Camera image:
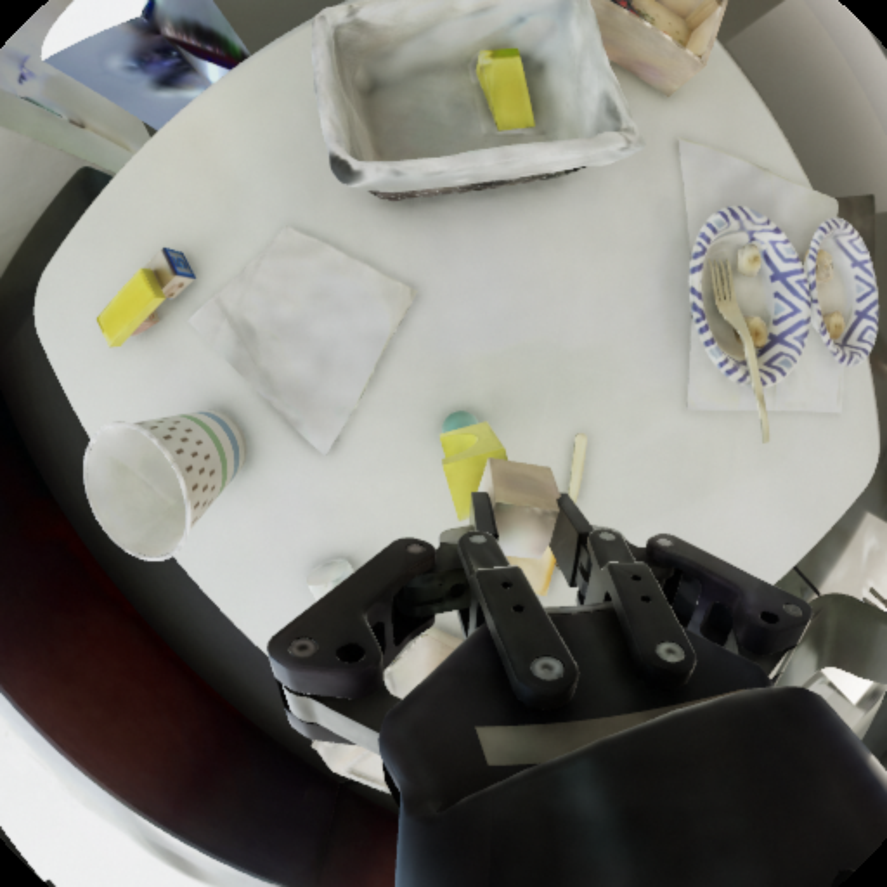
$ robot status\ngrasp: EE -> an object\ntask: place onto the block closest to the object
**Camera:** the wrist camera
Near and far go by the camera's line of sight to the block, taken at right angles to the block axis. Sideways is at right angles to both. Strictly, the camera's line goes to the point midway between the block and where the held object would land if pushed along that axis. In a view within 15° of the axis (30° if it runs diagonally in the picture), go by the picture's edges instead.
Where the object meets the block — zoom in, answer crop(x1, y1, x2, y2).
crop(400, 370, 650, 620)
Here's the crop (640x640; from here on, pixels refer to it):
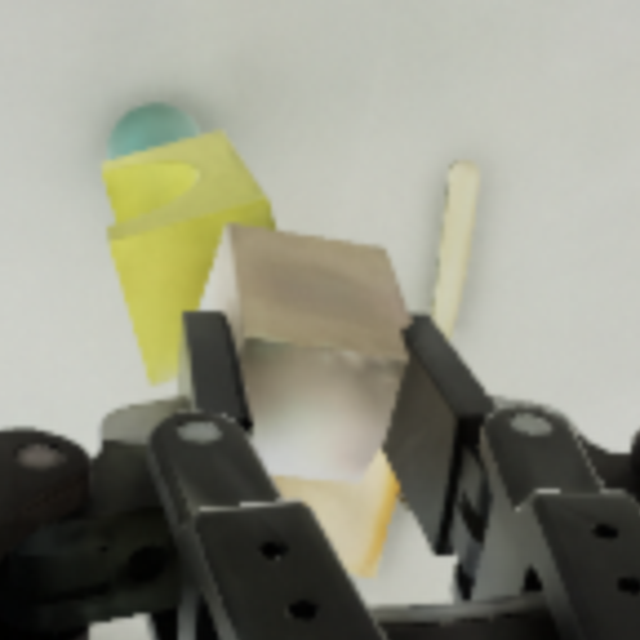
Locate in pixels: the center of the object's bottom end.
x=283, y=298
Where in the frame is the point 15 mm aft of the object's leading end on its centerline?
x=296, y=357
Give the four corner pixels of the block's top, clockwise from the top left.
x=106, y=242, x=269, y=196, x=304, y=345, x=150, y=388
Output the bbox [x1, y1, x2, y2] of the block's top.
[106, 196, 304, 388]
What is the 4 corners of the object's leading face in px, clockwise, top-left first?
x=226, y=220, x=387, y=245, x=334, y=367, x=184, y=348
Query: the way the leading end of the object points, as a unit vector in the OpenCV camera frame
[-0.01, -0.55, 0.83]
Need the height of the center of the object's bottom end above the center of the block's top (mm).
8.1
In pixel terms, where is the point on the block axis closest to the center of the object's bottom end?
x=214, y=312
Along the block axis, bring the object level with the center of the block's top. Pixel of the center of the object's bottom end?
x=275, y=282
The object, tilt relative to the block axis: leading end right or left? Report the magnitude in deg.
9° right
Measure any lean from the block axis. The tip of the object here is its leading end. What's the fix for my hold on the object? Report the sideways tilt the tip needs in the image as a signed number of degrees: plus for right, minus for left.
-9°
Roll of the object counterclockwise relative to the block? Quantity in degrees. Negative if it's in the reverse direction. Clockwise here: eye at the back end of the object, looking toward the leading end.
-27
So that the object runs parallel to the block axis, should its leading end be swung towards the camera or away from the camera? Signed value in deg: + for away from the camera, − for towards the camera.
17
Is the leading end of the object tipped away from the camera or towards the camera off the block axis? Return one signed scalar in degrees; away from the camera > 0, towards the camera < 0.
-17
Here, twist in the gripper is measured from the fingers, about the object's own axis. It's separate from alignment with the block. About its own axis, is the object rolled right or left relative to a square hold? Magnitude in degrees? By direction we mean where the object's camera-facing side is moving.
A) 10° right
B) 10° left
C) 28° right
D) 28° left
A
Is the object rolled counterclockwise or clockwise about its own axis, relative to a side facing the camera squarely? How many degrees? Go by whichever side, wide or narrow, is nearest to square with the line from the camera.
26° clockwise
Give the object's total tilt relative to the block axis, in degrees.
19
